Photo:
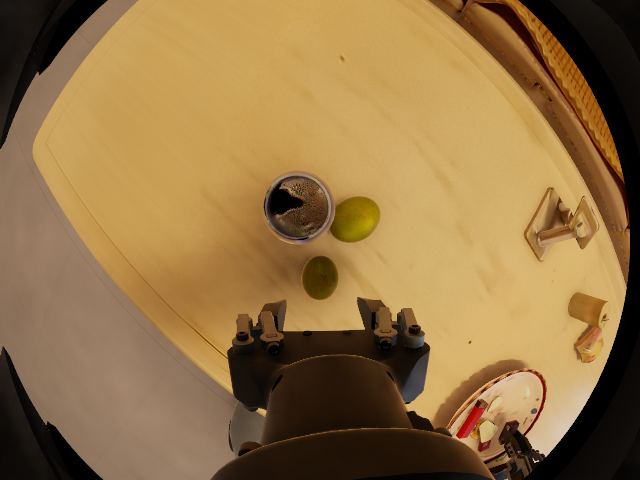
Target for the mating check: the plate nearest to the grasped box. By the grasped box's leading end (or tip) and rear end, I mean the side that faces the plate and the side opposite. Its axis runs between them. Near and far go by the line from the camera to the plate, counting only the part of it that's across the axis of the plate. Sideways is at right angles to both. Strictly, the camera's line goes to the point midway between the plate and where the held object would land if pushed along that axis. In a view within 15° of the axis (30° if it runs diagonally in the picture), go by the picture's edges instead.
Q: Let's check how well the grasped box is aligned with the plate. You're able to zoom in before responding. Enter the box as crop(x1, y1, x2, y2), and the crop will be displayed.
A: crop(380, 240, 620, 480)
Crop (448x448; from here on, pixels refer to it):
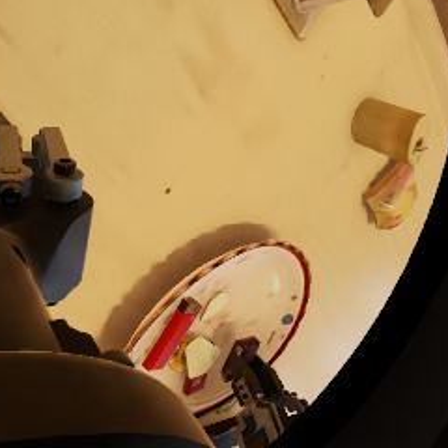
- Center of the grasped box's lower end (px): (237,355)
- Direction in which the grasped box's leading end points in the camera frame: [-0.02, -0.09, 1.00]
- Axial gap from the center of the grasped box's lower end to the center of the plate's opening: 4.9 mm
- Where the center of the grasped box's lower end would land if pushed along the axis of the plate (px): (235,352)

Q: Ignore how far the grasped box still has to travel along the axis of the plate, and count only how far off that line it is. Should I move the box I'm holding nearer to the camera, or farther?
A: I should move it nearer.

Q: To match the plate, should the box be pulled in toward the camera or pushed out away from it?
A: Pulled in

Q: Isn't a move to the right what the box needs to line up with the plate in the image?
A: No

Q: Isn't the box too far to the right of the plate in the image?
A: Yes
